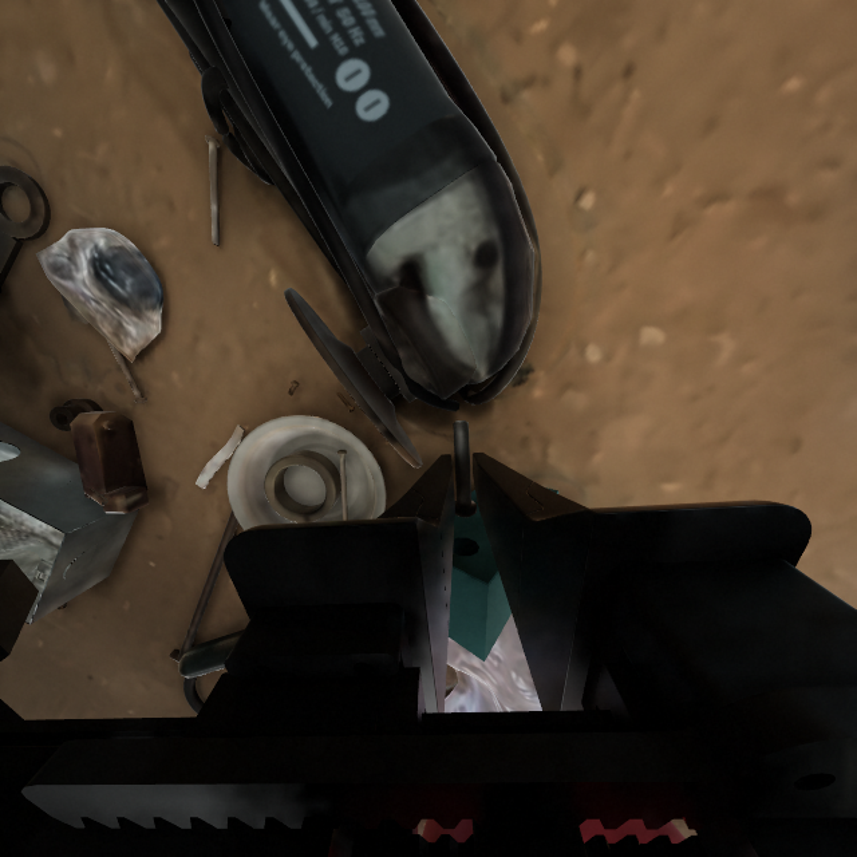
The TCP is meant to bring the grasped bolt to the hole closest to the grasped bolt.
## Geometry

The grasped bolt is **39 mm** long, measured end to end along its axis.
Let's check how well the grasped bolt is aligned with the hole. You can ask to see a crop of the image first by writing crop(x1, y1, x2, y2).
crop(380, 390, 570, 580)
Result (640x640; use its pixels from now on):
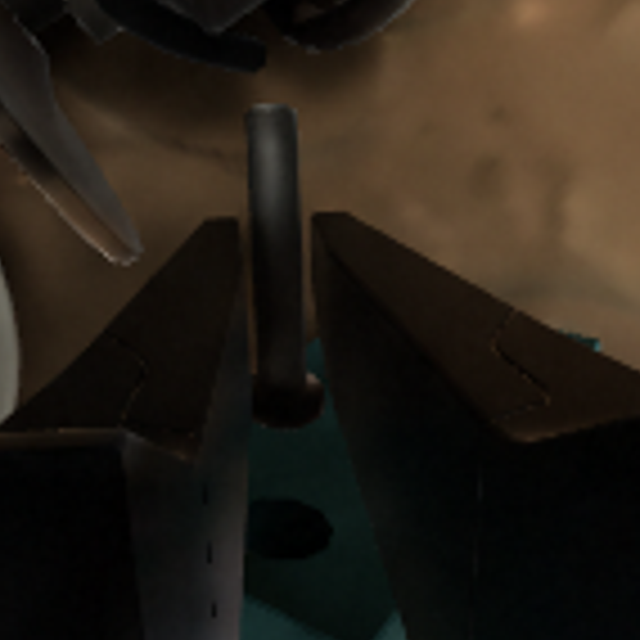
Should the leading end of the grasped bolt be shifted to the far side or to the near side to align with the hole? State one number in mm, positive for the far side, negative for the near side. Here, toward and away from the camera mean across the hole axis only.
-0.4
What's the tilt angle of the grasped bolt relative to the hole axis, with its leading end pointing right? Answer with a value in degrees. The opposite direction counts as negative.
+4
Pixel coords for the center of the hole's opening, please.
(281, 527)
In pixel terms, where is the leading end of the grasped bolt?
(283, 418)
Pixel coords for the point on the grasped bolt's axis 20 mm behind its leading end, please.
(277, 264)
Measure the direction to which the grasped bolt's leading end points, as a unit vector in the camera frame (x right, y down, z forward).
[0.06, 0.98, 0.20]
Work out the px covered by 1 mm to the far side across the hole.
4.9
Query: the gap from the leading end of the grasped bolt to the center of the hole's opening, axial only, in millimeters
14.7
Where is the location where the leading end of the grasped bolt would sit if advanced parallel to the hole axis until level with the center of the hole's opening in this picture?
(280, 525)
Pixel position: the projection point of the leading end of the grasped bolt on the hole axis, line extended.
(284, 420)
